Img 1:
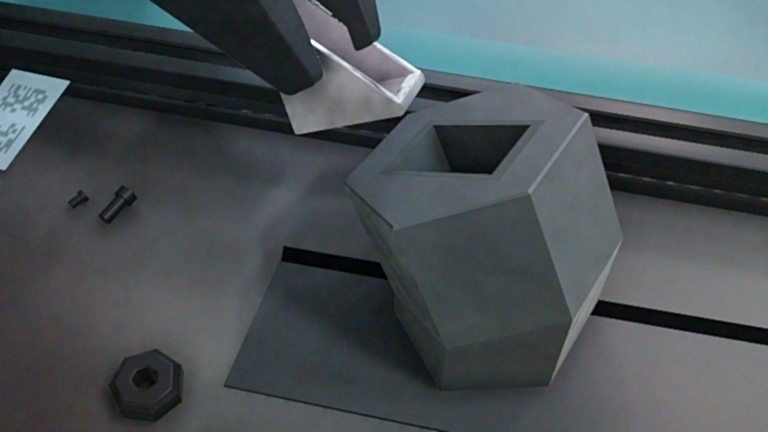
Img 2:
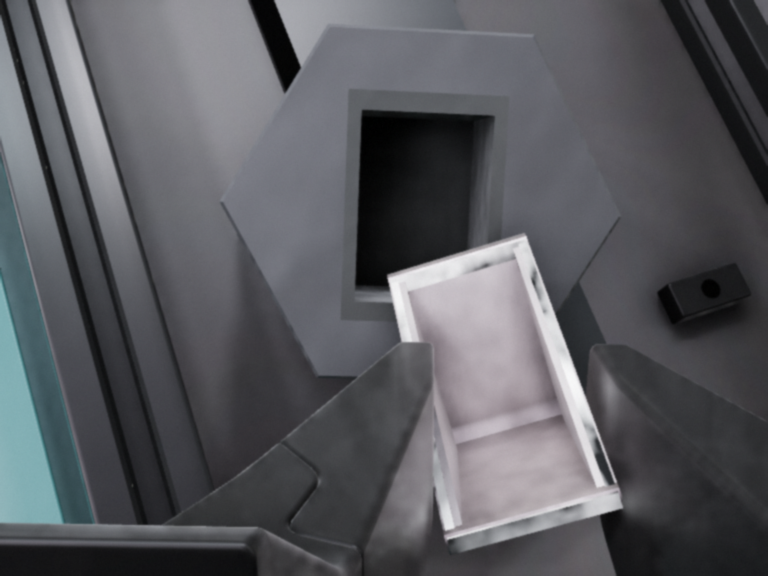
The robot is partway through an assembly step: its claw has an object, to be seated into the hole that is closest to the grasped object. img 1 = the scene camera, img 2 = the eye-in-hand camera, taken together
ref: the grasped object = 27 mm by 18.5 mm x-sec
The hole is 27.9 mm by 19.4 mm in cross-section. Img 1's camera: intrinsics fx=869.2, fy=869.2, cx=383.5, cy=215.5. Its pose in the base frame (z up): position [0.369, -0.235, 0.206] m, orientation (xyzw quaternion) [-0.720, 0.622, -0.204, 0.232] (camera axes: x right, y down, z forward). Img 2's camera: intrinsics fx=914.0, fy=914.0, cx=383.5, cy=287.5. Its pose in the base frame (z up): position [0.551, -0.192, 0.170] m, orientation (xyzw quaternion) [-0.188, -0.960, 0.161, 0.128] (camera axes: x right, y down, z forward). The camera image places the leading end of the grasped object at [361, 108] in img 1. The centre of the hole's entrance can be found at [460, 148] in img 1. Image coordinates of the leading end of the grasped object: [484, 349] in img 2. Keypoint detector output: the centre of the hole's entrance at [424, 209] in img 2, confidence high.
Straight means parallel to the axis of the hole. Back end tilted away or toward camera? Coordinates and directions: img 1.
away
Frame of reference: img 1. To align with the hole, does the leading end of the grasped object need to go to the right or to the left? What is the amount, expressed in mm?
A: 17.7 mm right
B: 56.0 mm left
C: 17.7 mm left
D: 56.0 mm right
A
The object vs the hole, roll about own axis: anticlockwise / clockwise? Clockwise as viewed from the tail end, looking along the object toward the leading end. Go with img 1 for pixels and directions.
Anticlockwise
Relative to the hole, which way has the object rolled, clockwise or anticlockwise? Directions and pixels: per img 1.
Anticlockwise
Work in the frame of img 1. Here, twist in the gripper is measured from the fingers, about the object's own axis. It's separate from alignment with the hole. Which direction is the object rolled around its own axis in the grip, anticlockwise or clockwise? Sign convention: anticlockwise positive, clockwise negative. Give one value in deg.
17
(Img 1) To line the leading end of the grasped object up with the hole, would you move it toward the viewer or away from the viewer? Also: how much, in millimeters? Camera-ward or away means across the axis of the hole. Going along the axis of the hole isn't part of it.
Toward, 6.9 mm
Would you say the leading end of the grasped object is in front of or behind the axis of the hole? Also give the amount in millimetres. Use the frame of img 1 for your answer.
Behind, 6.9 mm
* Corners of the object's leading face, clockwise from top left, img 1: [323, 102], [425, 82], [404, 114], [295, 134]
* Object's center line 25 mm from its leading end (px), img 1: [326, 4]
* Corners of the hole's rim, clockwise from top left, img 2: [361, 109], [494, 115], [484, 305], [354, 301]
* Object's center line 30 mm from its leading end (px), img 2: [500, 412]
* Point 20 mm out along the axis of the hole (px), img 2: [442, 217]
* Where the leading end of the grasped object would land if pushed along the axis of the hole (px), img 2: [466, 328]
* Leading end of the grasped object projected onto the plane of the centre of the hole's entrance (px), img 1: [385, 163]
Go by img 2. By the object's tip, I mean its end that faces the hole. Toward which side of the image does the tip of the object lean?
Right
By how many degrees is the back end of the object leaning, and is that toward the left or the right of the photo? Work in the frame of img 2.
7°, toward the left.
